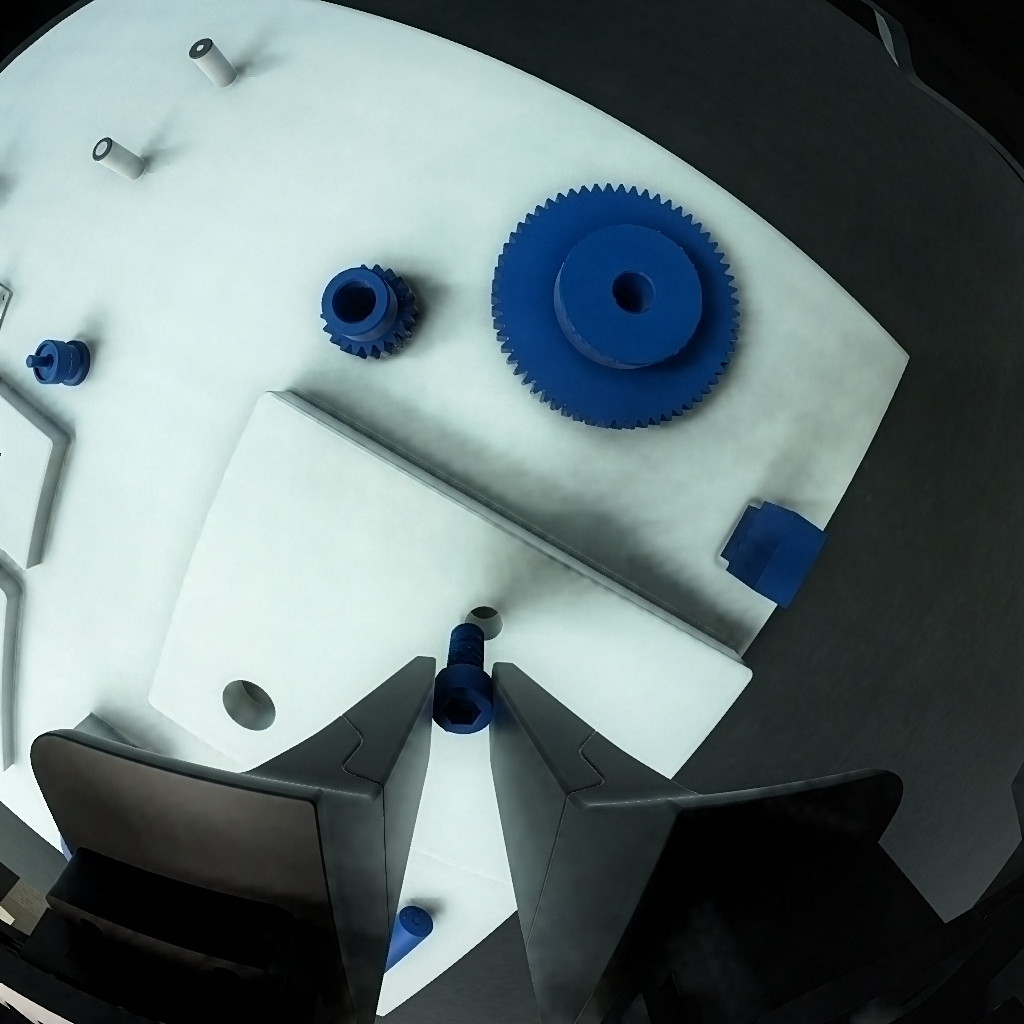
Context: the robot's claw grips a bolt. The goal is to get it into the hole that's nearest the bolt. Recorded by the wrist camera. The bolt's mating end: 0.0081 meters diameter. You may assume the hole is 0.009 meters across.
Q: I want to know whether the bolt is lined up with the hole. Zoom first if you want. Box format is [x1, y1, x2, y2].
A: [390, 590, 530, 730]
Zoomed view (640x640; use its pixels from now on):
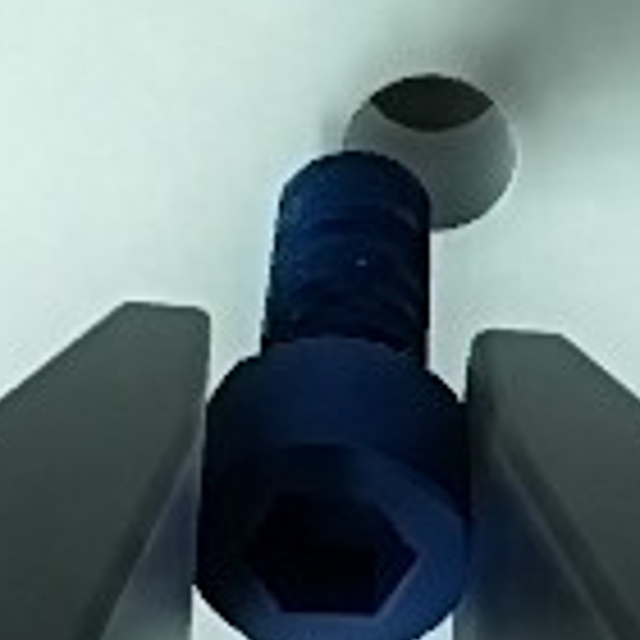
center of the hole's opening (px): (430, 155)
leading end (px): (354, 209)
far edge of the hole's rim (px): (425, 231)
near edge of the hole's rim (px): (435, 76)
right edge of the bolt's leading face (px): (433, 214)
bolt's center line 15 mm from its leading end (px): (342, 376)
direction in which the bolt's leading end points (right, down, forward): [-0.03, -0.32, 0.95]
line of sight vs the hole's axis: 23.3 degrees
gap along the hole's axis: 2.9 mm
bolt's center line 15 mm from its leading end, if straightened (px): (343, 340)
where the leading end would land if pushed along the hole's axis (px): (356, 187)
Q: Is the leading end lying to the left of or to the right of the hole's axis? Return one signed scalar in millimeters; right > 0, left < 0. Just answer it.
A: -3.8
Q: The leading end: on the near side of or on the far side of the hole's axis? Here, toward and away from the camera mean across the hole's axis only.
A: far side
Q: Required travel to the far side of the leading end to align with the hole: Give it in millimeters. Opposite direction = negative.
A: -2.1
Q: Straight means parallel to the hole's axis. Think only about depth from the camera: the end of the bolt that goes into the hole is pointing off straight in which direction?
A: Toward the camera
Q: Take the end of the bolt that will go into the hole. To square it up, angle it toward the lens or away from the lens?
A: Away from the lens
